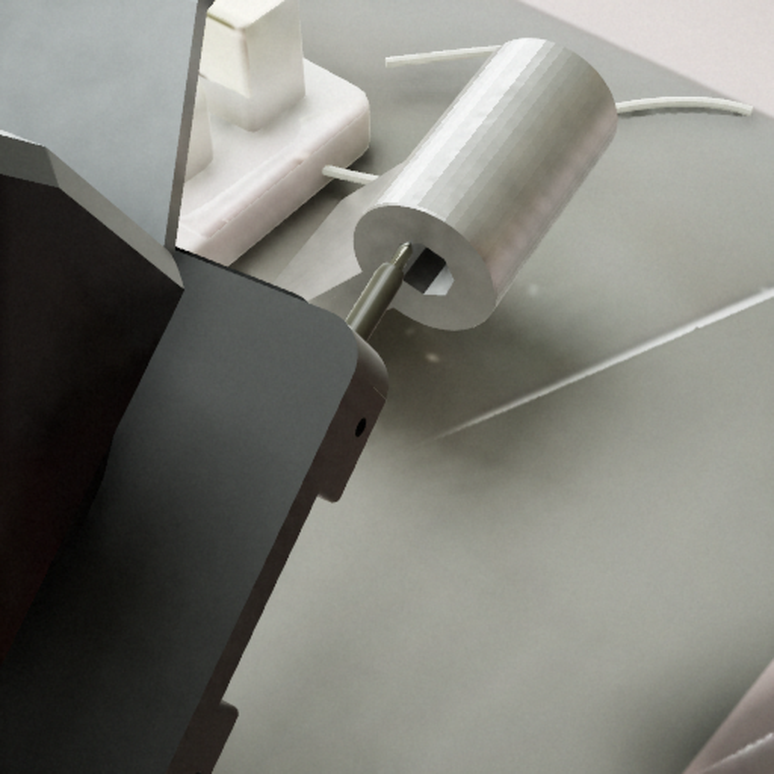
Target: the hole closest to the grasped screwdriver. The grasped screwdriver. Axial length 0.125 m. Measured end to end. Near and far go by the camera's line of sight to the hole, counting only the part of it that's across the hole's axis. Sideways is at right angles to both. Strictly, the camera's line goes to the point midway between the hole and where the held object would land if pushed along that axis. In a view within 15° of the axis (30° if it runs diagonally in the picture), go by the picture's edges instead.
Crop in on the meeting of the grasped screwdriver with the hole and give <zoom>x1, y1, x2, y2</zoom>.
<zoom>230, 120, 500, 390</zoom>
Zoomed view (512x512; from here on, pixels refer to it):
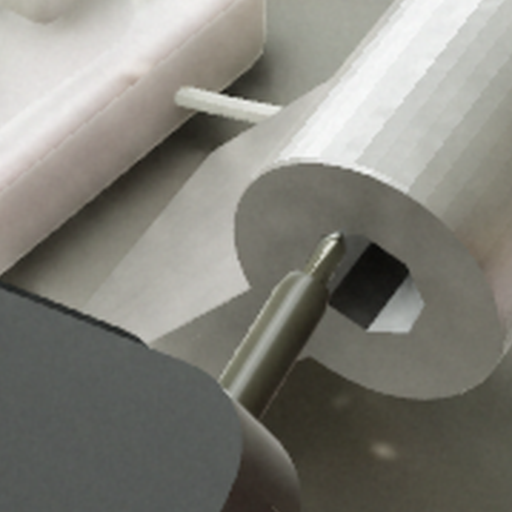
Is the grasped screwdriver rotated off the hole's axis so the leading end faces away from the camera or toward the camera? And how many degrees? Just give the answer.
12° toward
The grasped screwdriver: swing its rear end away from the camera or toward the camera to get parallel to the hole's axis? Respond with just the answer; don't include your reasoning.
toward
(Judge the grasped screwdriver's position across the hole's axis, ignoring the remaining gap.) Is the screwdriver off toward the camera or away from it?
toward
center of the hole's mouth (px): (364, 283)
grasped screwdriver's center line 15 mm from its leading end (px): (276, 340)
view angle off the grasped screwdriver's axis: 63°
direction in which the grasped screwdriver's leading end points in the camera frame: [0.48, -0.80, 0.37]
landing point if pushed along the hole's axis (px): (348, 223)
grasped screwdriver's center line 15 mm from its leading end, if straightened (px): (274, 319)
